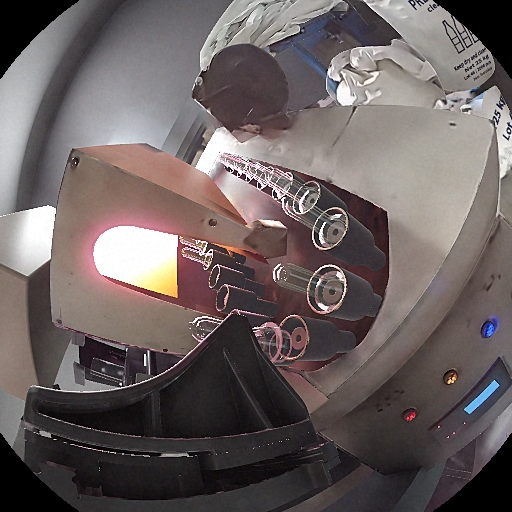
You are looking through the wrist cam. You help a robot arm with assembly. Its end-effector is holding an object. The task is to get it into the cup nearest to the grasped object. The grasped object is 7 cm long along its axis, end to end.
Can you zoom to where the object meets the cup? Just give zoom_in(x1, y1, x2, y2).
zoom_in(130, 220, 360, 450)
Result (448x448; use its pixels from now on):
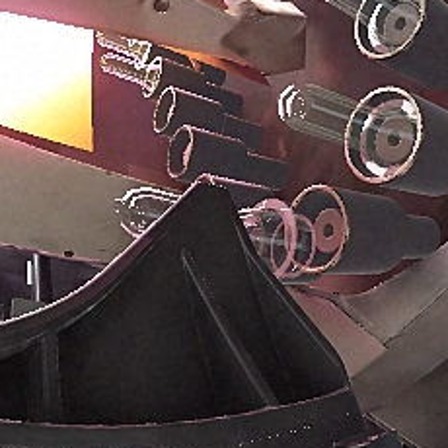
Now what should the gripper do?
Swing the object's rear end 4° toward the bottom of the picture, pivoting on its leading end. Shift the object 7.5 mm toward the top of the picture and 8.9 mm away from the viewer. Then push it straight in.
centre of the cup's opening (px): (313, 229)
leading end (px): (291, 245)
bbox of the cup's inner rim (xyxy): [287, 190, 343, 268]
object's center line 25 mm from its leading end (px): (238, 235)
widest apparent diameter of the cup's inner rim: 78 px
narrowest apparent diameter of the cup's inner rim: 55 px
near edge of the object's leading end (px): (315, 248)
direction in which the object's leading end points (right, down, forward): [0.79, 0.38, 0.48]
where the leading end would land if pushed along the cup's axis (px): (326, 248)
